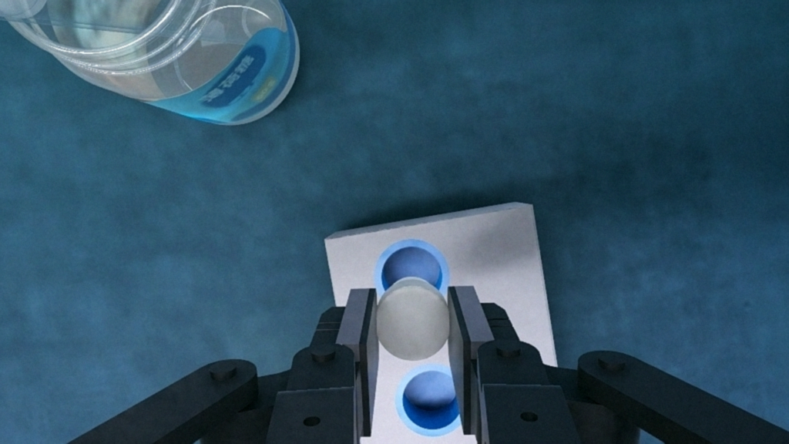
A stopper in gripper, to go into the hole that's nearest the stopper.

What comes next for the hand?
Shift the stopper 3.3 mm toward the top of the picture. Then guide it straight in.
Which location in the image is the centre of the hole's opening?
[411, 276]
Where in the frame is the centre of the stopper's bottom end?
[411, 301]
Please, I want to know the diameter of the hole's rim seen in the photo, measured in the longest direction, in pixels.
61 px
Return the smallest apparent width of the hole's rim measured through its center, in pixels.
60 px
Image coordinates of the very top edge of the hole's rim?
[411, 246]
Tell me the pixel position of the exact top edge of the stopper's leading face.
[411, 276]
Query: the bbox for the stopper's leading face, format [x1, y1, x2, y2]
[385, 276, 437, 327]
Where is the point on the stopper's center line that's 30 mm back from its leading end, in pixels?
[412, 324]
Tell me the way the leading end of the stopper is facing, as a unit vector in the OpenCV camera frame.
[0.02, -0.06, 1.00]
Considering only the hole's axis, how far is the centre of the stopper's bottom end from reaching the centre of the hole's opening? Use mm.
Can't tell exactly from nearly end-on: probably 11 to 33 mm. A look from the side would help.
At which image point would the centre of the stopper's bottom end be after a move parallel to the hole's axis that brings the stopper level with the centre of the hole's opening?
[411, 285]
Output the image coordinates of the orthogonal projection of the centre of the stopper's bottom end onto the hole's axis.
[412, 291]
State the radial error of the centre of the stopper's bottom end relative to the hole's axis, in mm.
3.3 mm
